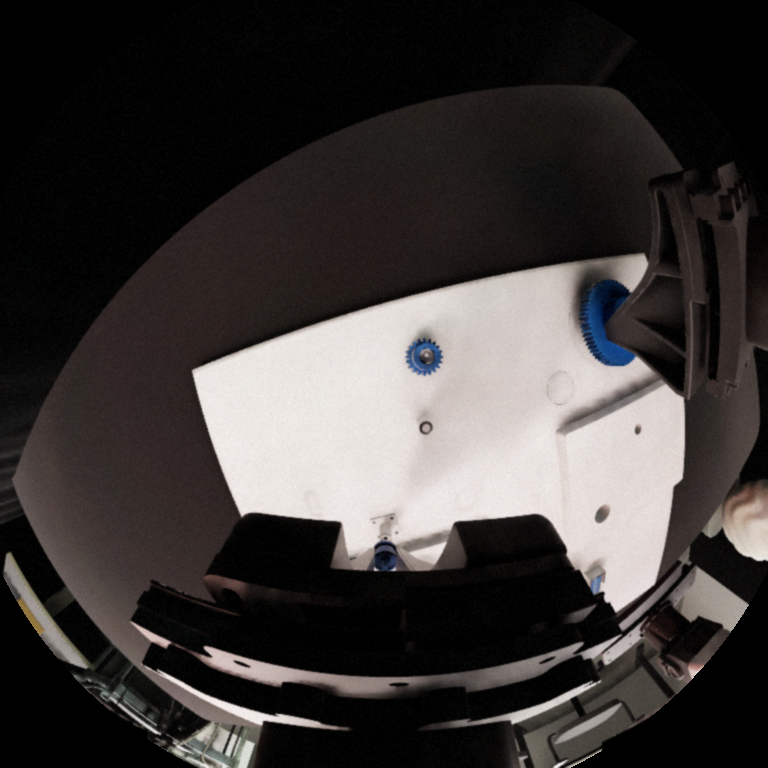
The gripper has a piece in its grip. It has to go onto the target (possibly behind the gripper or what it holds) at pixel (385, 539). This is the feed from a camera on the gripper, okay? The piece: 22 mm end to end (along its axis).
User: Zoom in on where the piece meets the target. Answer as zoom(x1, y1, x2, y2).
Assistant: zoom(350, 490, 450, 590)
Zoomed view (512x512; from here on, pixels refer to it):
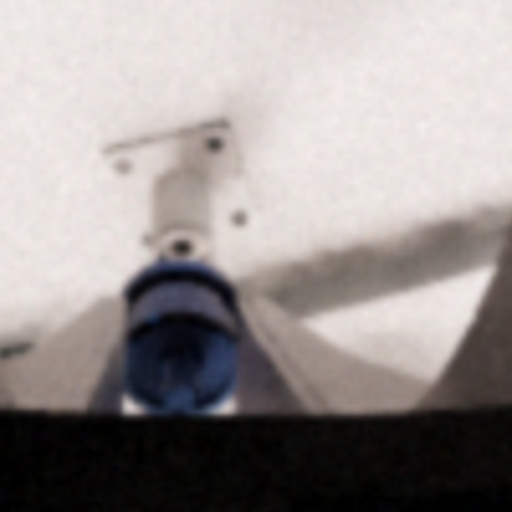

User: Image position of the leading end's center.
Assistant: (179, 313)

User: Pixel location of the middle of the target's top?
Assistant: (182, 255)

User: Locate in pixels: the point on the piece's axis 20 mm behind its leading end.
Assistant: (181, 390)

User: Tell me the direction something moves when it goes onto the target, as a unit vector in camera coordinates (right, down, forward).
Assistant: [-0.01, -0.05, 1.00]

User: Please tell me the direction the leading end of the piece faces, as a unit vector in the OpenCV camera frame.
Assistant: [-0.01, 0.15, 0.99]

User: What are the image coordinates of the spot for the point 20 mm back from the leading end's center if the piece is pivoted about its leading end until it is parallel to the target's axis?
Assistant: (181, 423)

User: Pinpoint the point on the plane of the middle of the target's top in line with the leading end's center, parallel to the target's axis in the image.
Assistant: (177, 231)

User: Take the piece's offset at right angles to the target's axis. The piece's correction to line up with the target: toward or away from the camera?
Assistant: Away

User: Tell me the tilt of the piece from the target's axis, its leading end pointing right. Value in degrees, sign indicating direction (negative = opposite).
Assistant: 0

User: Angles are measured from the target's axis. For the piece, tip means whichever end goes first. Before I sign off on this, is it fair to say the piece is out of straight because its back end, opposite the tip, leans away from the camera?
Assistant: No

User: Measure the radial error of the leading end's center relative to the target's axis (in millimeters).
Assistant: 3.7 mm
